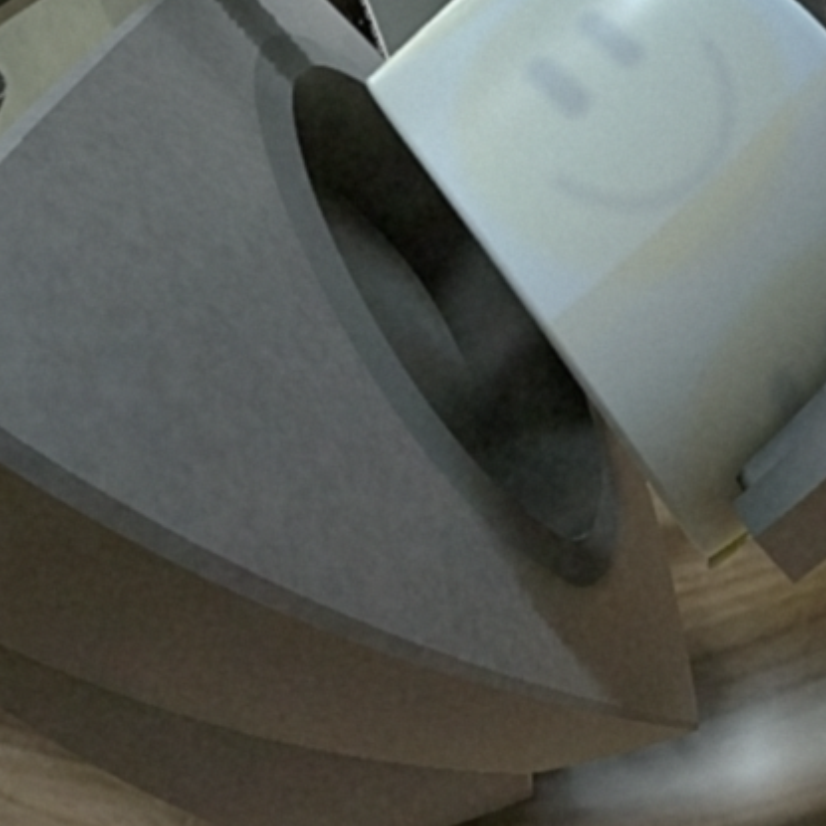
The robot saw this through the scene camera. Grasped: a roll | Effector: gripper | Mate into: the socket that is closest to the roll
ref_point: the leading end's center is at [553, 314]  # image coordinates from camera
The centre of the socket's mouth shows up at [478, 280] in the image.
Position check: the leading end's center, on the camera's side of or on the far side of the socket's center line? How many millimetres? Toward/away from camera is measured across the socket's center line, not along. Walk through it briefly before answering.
Leading end at [553, 314], socket at [478, 280]
Gap along the axis ≈ 7.0 mm
Pushed straight in, it lands at [503, 345]
Its miss has a component of 11.0 px towards the camera
Scale that way ≈ 2.14 px/mm
Offset = 11.0 / 2.14 = 5.1 mm
=> Camera's side, 5.1 mm
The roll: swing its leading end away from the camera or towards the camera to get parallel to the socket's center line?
Away
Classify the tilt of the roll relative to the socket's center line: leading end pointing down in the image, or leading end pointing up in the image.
Down
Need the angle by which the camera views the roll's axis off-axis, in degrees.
87°
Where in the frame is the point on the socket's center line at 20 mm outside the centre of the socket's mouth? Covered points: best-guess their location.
[610, 190]
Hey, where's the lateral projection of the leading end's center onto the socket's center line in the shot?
[524, 250]
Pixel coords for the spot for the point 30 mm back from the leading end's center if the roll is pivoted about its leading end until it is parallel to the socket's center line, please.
[767, 165]
